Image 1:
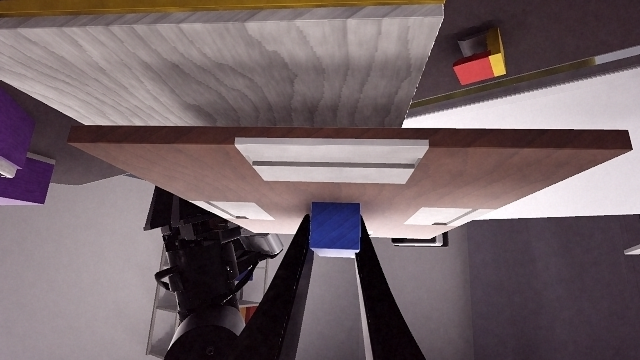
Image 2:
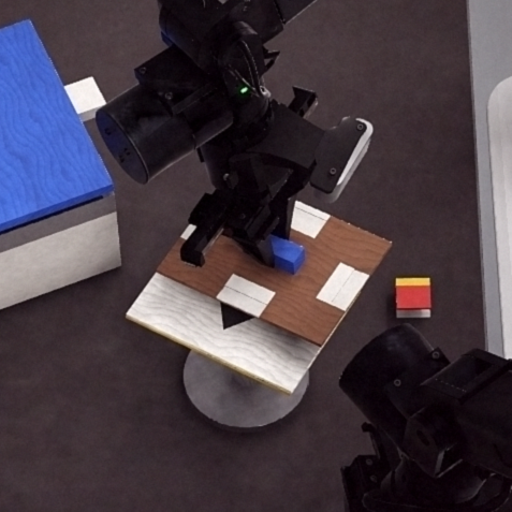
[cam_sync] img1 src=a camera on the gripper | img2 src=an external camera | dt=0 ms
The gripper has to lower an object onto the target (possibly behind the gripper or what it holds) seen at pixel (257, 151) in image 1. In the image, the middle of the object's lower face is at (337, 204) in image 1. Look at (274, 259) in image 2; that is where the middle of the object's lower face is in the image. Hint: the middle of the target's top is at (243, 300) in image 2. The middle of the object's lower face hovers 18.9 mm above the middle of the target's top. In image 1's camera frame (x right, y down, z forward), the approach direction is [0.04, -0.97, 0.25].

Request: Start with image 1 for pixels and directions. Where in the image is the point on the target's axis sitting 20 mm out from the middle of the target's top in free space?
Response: (252, 201)
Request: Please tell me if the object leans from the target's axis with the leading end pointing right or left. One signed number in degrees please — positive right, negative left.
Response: 0
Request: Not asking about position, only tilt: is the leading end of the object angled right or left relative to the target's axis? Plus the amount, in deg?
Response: 0°
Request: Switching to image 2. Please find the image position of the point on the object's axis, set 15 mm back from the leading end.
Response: (273, 247)
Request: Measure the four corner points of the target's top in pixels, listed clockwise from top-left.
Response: (197, 213), (362, 287), (291, 392), (125, 314)
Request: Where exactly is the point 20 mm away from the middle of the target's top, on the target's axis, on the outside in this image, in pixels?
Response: (243, 285)
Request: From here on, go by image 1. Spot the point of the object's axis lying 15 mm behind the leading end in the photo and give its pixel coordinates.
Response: (336, 243)
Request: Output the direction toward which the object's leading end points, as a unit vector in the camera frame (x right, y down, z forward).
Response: [0.04, -0.96, 0.28]
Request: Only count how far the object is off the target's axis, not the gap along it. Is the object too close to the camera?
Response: No.
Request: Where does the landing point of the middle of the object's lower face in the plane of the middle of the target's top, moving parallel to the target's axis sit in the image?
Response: (338, 159)
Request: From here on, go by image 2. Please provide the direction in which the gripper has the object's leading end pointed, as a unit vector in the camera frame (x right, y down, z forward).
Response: [0.09, 0.61, 0.79]
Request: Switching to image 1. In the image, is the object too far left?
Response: No
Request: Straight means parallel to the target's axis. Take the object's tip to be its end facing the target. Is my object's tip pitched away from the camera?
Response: Yes.
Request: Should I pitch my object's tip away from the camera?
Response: No.
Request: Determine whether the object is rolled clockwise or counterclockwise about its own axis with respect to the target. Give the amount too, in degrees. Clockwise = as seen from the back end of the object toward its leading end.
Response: clockwise, 1°
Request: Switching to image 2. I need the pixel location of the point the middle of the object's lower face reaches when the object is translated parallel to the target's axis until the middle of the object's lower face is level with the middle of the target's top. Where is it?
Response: (274, 274)
